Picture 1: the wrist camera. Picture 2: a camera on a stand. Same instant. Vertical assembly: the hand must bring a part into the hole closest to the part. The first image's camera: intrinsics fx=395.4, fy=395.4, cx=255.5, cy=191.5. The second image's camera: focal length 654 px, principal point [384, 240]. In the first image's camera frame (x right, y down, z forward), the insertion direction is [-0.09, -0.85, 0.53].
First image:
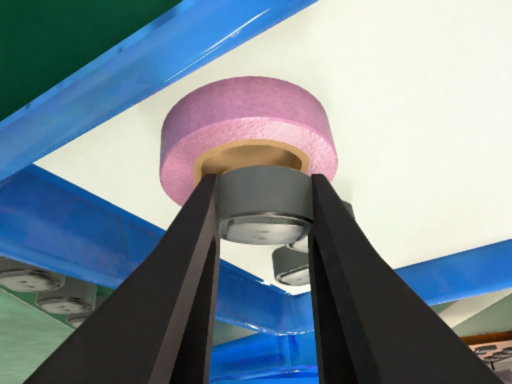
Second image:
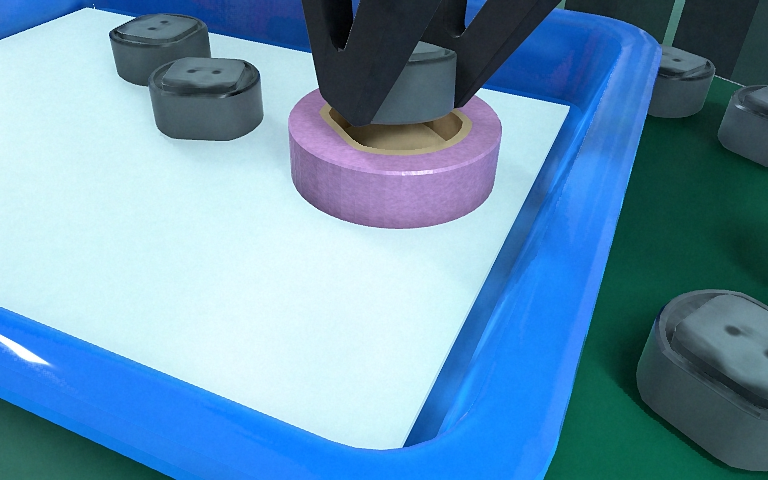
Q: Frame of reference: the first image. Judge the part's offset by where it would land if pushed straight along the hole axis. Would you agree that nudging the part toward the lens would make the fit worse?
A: Yes
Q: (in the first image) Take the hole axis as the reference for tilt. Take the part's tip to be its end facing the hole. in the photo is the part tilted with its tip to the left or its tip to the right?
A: right
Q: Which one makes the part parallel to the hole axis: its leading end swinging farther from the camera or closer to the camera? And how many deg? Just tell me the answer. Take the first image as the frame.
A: Farther, 10°
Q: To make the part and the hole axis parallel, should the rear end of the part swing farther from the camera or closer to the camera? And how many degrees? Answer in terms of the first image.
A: Closer, 10°
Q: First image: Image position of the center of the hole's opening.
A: [250, 179]
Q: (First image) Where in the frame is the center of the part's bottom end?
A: [264, 185]
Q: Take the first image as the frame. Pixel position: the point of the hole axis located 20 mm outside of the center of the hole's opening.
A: [256, 245]
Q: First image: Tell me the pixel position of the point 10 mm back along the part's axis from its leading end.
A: [264, 221]
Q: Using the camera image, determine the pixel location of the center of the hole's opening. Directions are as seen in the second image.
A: [395, 117]
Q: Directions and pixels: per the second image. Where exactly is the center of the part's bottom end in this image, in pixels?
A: [390, 109]
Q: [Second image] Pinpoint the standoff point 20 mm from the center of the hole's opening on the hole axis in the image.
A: [399, 31]
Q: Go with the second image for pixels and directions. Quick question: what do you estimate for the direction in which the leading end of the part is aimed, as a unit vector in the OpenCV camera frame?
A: [-0.01, 0.90, 0.43]
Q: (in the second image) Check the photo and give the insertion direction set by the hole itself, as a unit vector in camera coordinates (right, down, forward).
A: [-0.03, 0.80, 0.60]
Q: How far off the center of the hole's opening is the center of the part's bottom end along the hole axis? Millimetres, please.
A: 3.8 mm
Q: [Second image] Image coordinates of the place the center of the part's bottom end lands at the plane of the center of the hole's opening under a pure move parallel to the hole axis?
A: [389, 125]
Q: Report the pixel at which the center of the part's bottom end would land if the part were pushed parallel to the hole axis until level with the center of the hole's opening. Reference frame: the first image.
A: [262, 173]
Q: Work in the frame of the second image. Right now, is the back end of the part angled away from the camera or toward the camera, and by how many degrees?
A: Away from the camera, 11 degrees
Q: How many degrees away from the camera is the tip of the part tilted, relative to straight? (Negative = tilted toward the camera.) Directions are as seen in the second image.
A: -11°
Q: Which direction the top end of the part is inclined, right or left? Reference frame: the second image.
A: It is inclined to the left.
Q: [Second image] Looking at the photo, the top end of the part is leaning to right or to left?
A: left
